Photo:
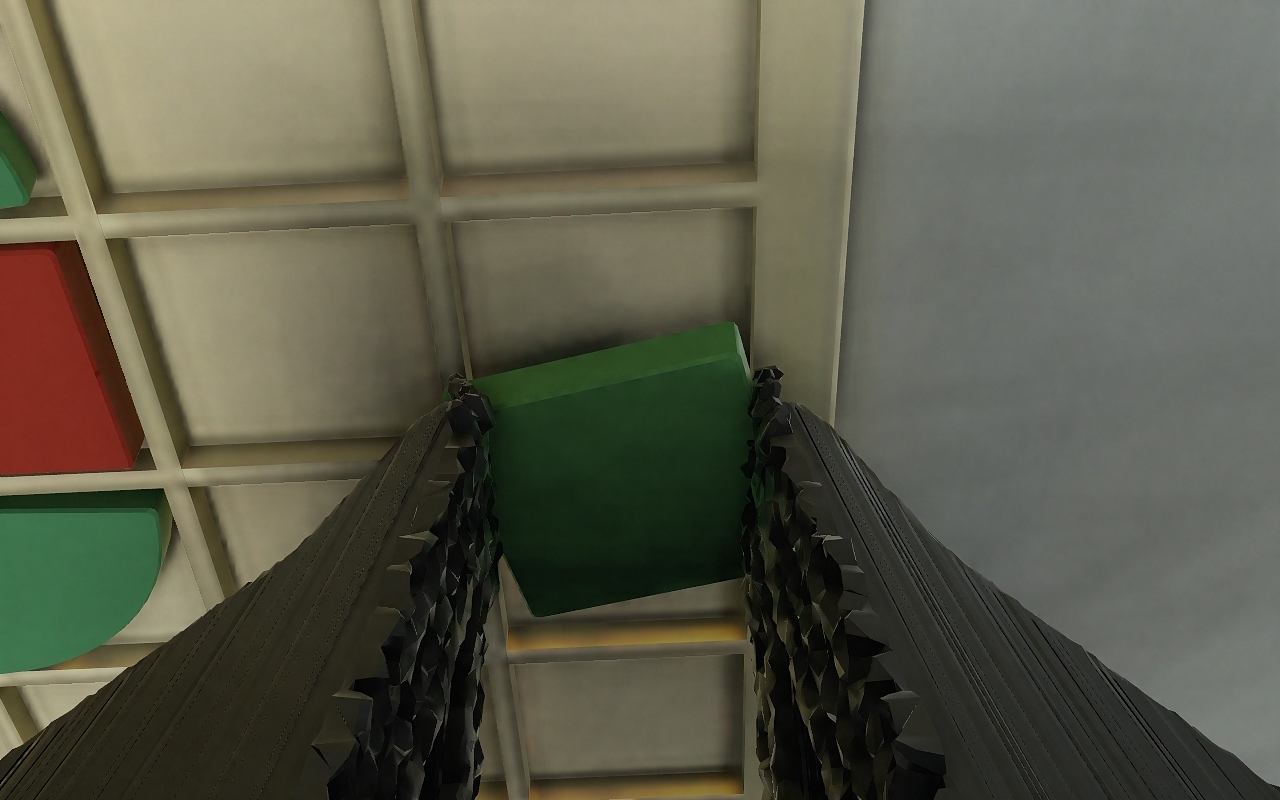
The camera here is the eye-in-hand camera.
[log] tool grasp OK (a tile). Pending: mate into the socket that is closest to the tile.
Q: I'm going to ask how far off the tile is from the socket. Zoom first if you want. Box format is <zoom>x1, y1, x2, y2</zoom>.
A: <zoom>270, 110, 830, 670</zoom>
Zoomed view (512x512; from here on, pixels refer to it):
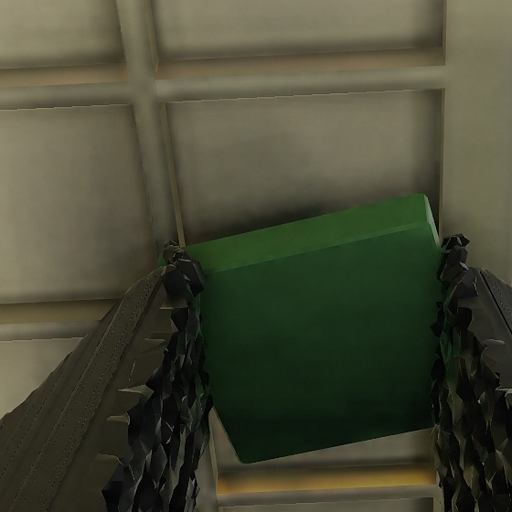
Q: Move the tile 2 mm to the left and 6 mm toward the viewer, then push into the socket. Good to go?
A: No. Turn the tile 13° clockwise, as seen from its tail end. Then make that move, and guide it straight in.
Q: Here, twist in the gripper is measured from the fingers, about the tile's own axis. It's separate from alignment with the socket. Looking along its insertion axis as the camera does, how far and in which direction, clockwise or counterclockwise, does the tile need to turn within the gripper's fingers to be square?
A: It needs to turn 16° clockwise in the fingers.
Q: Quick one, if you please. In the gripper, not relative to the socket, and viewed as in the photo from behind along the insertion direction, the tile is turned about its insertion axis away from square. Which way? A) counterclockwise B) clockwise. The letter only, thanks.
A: A
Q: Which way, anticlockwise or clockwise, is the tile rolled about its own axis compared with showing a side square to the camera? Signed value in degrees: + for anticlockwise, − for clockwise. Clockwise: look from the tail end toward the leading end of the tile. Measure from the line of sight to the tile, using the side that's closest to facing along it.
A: 15
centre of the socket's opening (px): [308, 209]
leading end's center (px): [326, 321]
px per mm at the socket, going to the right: 9.8
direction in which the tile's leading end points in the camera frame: [-0.02, -0.63, 0.78]
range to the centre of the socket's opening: 12.8 cm
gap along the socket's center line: 10 mm
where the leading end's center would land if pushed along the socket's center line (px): [325, 256]
